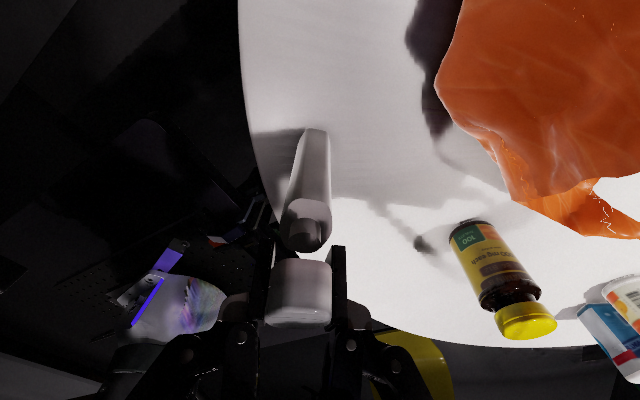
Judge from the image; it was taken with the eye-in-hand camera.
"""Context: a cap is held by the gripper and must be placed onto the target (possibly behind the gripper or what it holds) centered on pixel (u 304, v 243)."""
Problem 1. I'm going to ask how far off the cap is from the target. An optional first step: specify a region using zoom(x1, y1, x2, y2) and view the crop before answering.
zoom(230, 220, 360, 350)
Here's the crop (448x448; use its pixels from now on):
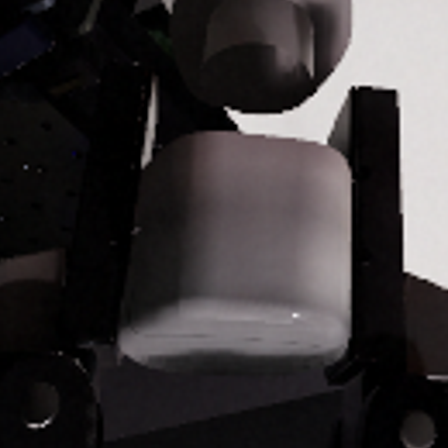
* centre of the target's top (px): [256, 82]
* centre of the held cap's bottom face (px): [243, 191]
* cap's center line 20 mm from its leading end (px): [232, 342]
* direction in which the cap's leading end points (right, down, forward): [0.03, -0.81, 0.58]
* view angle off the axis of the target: 49.6 degrees
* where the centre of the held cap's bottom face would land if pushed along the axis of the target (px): [252, 89]
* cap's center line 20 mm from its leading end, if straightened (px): [231, 329]
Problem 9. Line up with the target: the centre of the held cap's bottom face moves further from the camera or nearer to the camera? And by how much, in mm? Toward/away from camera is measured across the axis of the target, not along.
nearer, 1.8 mm
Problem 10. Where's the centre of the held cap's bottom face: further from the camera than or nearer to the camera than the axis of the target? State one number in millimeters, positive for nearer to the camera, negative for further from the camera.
-1.8
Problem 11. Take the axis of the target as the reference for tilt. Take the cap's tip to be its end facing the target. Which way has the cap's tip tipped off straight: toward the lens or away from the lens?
Toward the lens, by 15.3°.
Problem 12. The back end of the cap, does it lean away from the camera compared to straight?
Yes
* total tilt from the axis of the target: 15.3 degrees
